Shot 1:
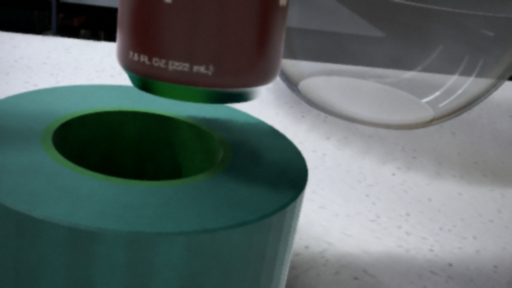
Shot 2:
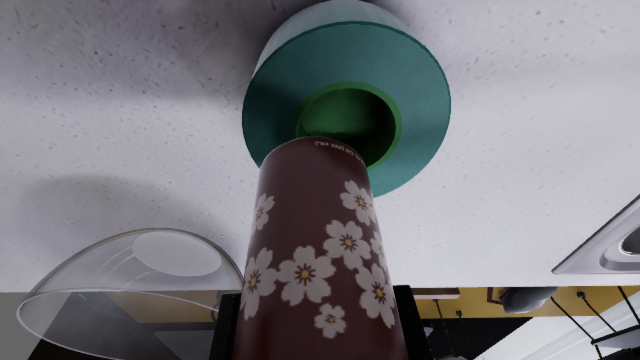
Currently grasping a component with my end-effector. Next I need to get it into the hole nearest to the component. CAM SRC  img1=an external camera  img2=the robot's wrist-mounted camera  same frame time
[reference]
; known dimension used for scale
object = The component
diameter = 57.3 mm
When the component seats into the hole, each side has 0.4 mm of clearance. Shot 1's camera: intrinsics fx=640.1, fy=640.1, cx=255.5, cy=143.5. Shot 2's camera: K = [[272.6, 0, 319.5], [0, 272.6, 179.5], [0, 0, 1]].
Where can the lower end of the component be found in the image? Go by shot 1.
(196, 87)
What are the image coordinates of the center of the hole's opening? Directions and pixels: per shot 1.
(139, 141)
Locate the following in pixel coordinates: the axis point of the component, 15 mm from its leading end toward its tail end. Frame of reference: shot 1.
(200, 45)
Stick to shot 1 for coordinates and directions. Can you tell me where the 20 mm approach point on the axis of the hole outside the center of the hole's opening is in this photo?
(145, 87)
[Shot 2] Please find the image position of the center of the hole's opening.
(345, 135)
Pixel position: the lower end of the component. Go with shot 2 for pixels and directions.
(313, 167)
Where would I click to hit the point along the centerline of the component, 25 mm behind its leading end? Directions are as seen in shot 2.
(314, 204)
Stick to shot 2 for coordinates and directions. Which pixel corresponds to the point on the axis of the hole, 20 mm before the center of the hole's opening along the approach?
(348, 157)
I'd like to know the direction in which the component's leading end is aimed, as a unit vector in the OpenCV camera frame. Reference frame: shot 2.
[-0.04, -0.75, 0.66]
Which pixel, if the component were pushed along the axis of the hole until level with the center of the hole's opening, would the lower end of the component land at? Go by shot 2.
(312, 147)
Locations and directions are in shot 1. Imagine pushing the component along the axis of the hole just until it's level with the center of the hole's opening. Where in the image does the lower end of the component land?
(190, 135)
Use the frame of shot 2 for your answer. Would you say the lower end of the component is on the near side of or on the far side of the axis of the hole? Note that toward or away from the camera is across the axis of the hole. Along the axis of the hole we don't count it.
Far side
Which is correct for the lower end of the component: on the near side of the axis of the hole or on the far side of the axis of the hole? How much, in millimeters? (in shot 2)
6.6 mm to the far side
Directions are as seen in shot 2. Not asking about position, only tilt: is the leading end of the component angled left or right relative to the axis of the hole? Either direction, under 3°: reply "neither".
neither
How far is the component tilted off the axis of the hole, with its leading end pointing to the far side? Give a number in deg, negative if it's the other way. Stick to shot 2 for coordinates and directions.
-6
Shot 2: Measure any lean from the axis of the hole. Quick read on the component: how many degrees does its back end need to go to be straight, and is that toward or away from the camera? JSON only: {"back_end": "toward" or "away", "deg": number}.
{"back_end": "toward", "deg": 6}
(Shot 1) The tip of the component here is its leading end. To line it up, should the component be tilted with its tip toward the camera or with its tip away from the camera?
Tilt it 5° with its tip away from the camera.
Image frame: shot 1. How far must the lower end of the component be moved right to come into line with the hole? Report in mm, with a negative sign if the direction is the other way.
-17.6
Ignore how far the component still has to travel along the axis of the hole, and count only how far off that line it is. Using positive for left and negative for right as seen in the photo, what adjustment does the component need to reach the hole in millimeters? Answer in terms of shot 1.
+17.6 mm
